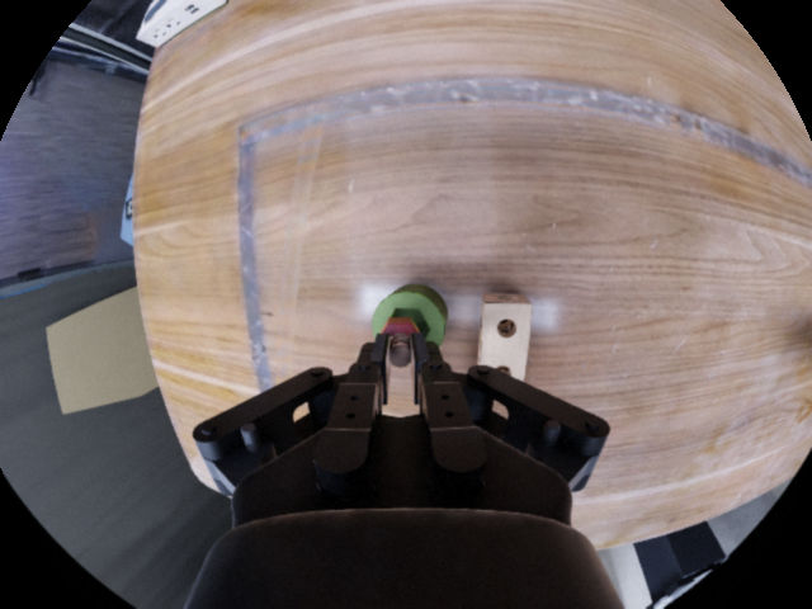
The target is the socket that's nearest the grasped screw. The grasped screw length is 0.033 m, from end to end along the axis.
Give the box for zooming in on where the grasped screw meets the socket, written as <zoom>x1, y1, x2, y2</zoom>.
<zoom>340, 250, 470, 380</zoom>
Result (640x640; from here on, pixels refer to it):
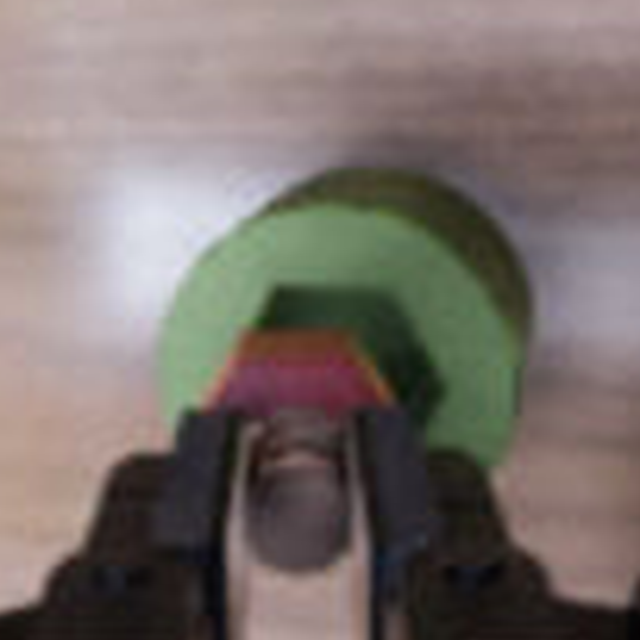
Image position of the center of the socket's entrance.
(333, 384)
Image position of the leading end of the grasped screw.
(297, 417)
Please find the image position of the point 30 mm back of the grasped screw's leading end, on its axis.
(297, 515)
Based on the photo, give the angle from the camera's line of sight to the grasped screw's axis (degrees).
20°
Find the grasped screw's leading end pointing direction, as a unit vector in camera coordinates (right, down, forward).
[-0.02, -0.24, 0.97]
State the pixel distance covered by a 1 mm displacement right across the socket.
7.9
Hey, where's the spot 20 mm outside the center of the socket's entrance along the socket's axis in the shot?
(297, 437)
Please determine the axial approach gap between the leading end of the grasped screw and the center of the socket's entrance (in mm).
6.2 mm
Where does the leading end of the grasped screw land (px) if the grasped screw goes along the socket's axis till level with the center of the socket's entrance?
(308, 401)
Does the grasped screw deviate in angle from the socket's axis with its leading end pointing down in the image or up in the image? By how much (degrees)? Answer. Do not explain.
Up, 1°
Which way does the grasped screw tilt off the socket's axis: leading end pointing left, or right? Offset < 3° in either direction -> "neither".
Left
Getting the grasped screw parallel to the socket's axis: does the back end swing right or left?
Left
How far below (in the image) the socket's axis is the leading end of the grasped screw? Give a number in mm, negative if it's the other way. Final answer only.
2.5
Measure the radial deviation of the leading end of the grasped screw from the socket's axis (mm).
4.0 mm
